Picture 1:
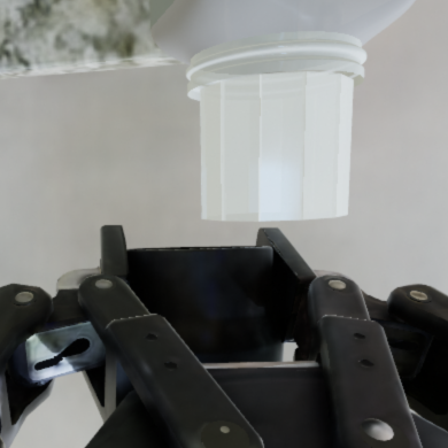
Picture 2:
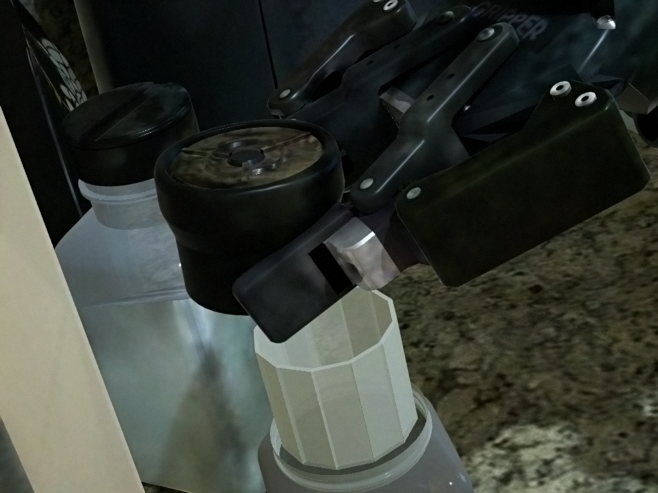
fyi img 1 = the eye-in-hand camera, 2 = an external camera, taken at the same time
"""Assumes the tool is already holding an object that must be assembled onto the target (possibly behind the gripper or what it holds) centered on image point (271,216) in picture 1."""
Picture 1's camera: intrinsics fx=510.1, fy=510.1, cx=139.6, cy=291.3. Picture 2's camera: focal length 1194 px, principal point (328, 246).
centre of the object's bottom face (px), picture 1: (194, 247)
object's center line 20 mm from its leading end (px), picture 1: (195, 311)
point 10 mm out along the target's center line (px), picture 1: (270, 250)
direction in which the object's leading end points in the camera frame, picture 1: [-0.03, -0.99, -0.10]
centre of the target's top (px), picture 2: (324, 325)
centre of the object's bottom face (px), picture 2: (265, 274)
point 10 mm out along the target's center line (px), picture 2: (316, 295)
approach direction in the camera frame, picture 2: [0.20, 0.84, 0.51]
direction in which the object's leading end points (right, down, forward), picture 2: [0.11, 0.88, 0.47]
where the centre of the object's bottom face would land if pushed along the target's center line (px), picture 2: (272, 300)
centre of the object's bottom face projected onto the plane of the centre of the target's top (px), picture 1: (193, 217)

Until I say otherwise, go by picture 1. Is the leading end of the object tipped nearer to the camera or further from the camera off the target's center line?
further

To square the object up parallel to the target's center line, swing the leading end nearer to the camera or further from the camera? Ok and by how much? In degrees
6 deg nearer

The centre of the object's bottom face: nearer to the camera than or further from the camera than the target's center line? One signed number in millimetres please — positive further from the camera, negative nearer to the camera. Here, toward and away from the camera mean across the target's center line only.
1.8

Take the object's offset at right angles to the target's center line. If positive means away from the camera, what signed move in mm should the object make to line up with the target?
-1.8 mm
